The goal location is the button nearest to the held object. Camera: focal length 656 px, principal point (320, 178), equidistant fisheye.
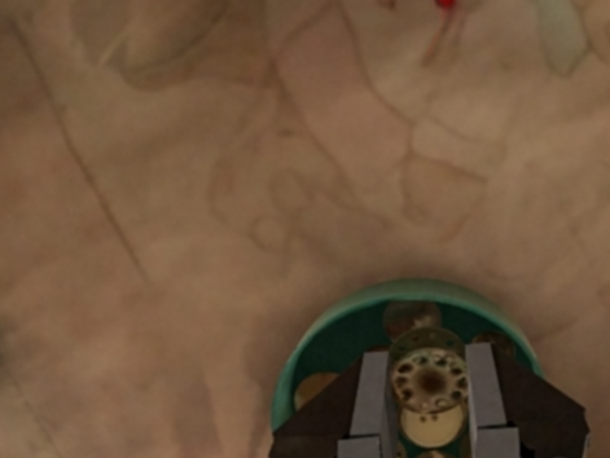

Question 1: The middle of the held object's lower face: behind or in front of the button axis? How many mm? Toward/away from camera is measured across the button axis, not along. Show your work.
Leading end at (427, 358), button at (412, 322)
Gap along the axis ≈ 29.9 mm
Pushed straight on, it lands at (426, 320)
Its miss has a component of 1.7 px toward the viewer
Scale that way ≈ 3.09 px/mm
Offset = 1.7 / 3.09 = 0.6 mm
Answer: in front, 0.6 mm

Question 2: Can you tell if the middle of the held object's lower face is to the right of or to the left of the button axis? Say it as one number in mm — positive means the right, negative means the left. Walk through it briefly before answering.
Leading end at (427, 358), button at (412, 322)
Gap along the axis ≈ 29.9 mm
Pushed straight on, it lands at (426, 320)
Its miss has a component of 14.7 px to the right
Scale that way ≈ 3.3 px/mm
Offset = 14.7 / 3.3 = 4.5 mm
Answer: 4.5

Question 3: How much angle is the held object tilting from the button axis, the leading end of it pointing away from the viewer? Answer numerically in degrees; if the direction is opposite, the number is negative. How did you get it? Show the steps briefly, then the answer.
If it were straight, the held object would be seen about 23° from end-on
It's seen about 35° from end-on
Its rear end leans 35 - 23 = 12° away from the viewer, so its leading end points toward the viewer
Answer: -12
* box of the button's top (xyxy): [383, 294, 441, 349]
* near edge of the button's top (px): (411, 294)
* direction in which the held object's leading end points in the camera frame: [0.12, -0.33, 0.94]
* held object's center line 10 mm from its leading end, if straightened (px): (428, 374)
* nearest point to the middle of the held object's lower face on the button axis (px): (410, 360)
